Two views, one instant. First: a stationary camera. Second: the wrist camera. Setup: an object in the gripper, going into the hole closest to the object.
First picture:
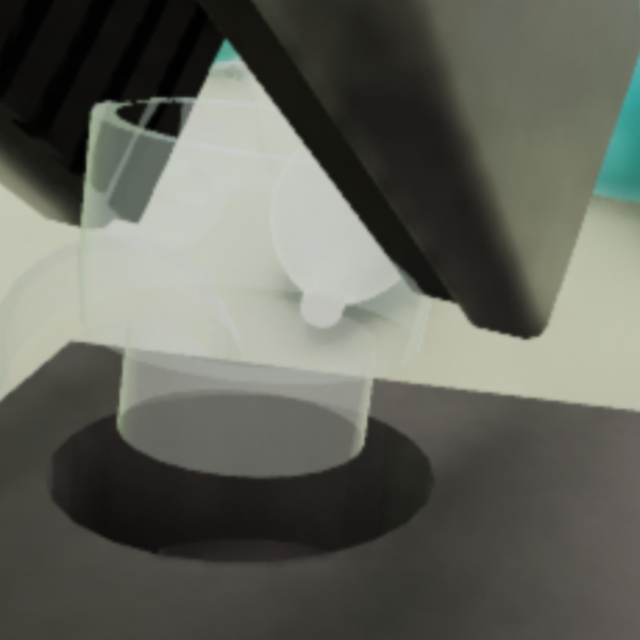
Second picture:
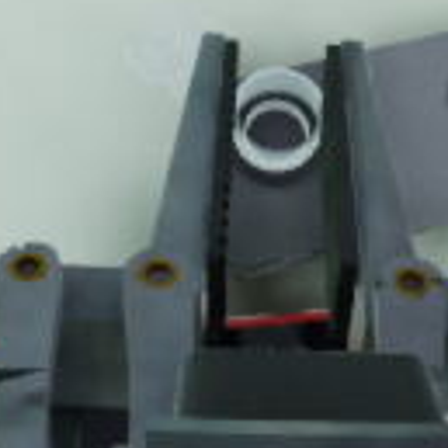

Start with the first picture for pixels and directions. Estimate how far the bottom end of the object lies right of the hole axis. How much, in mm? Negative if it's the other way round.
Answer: -0.3
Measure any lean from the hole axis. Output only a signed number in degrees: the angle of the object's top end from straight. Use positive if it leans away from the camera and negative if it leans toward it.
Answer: 4
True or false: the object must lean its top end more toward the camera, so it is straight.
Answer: True
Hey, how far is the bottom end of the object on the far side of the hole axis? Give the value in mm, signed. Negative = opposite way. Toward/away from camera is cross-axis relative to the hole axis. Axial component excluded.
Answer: -0.1
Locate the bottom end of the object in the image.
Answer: (243,430)
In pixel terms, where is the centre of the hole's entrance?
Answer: (246,467)
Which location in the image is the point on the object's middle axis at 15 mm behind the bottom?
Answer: (271,181)
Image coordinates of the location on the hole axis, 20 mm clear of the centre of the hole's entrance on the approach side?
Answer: (263,139)
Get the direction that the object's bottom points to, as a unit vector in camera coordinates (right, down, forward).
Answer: [-0.15, 0.97, 0.19]
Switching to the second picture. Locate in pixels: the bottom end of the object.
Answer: (275,138)
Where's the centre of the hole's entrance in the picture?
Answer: (276,140)
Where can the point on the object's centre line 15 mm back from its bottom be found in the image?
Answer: (278,116)
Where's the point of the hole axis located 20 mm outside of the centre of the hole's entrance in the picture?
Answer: (277,118)
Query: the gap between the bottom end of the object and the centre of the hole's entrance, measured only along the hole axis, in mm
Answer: 2.5 mm
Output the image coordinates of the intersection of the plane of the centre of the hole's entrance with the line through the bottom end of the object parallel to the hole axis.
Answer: (275,141)
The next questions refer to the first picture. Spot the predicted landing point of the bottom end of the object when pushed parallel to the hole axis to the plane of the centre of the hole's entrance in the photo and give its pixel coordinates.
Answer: (241,468)
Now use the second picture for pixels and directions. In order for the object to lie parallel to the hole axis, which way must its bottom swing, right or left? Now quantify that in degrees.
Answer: Right, 1°
